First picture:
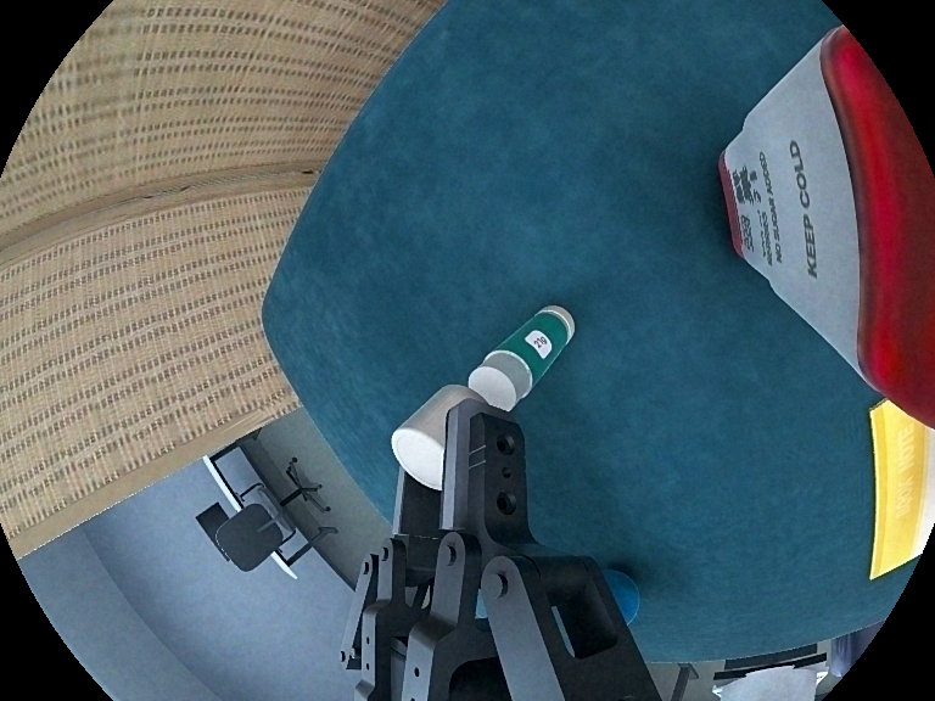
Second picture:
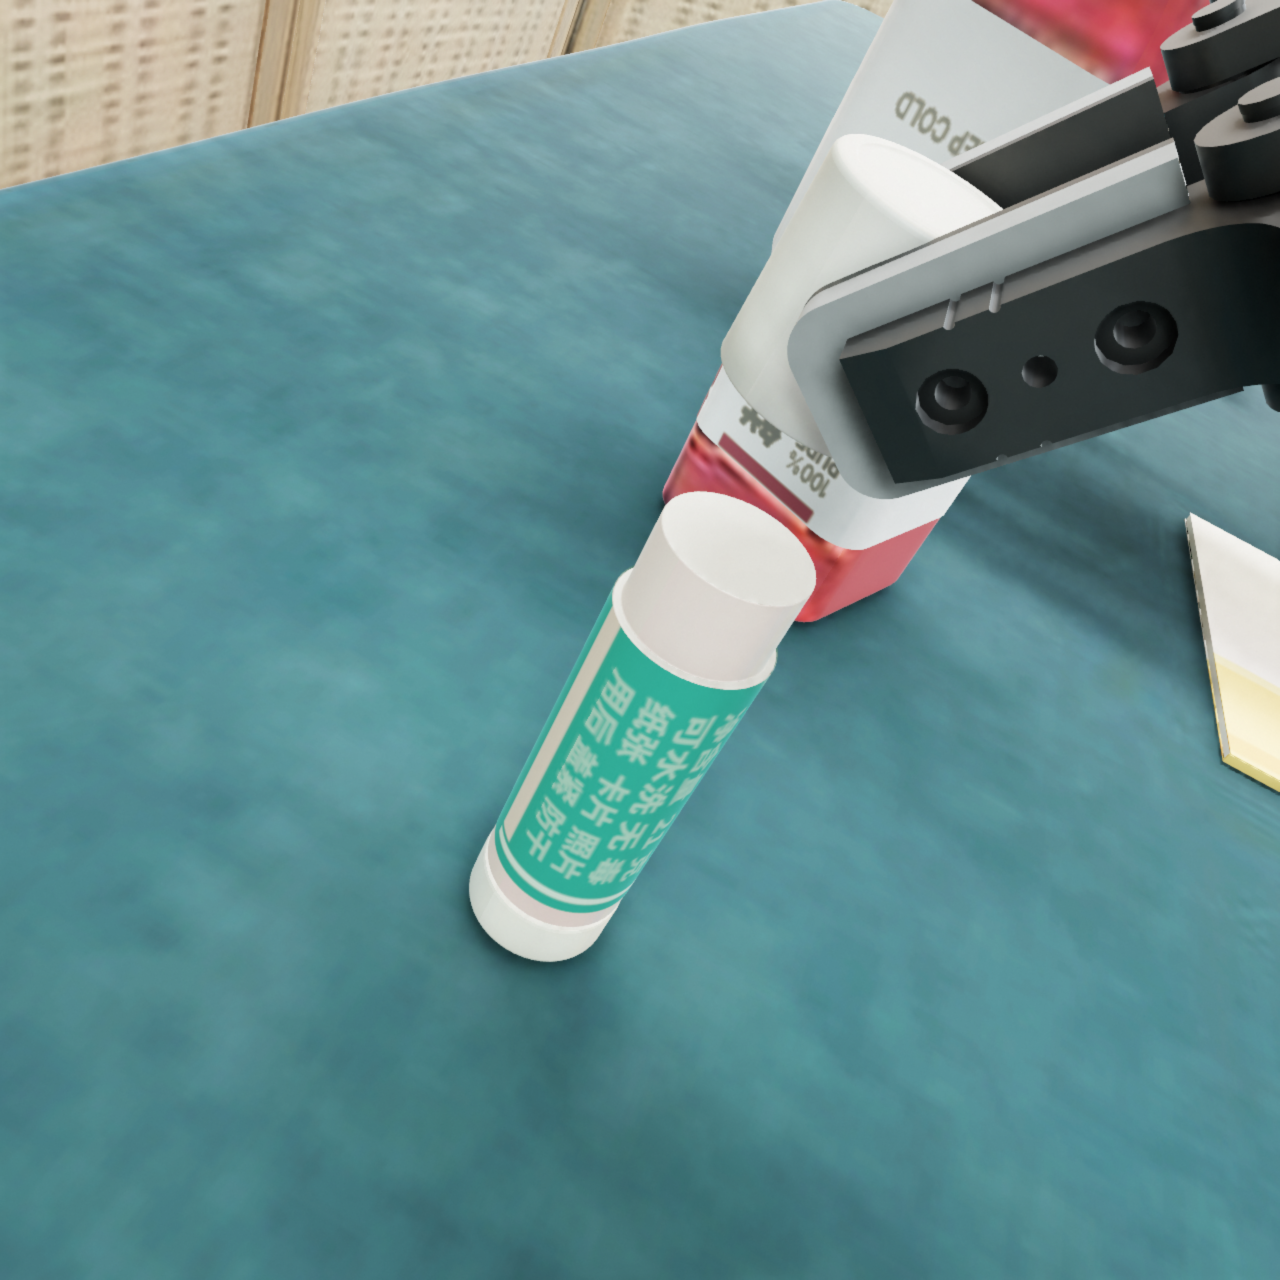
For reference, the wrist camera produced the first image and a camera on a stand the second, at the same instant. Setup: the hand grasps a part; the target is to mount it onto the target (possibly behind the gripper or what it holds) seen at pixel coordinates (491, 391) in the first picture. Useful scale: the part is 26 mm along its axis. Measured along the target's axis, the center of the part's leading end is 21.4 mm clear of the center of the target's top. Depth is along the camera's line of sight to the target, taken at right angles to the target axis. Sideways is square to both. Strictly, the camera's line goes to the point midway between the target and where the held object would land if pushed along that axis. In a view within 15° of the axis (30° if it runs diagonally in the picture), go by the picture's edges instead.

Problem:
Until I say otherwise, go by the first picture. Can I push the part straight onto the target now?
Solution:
No. Swing the part's rear end 3.1° up in the image, pivoting on its leading end. Move the part 0.6 mm down in the image and 2.9 mm farther from the camera. Then push it straight on.
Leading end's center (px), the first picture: (465, 414)
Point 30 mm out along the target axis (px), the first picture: (449, 432)
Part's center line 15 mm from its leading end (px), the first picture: (442, 440)
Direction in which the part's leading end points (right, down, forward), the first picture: [0.50, -0.44, 0.75]
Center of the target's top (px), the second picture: (740, 545)
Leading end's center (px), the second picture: (814, 395)
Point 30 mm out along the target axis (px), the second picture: (853, 346)
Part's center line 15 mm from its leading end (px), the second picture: (883, 288)
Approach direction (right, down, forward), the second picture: [-0.37, 0.69, 0.62]
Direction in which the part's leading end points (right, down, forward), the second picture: [-0.41, 0.65, 0.63]
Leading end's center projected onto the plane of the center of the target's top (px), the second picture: (738, 531)
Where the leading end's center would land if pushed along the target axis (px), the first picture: (494, 386)
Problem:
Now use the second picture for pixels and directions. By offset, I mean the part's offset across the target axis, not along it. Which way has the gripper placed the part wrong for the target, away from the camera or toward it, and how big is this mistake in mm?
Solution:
Away from the camera, 2.7 mm.
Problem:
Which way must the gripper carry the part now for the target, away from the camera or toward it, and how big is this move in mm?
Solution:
Toward the camera, 2.7 mm.
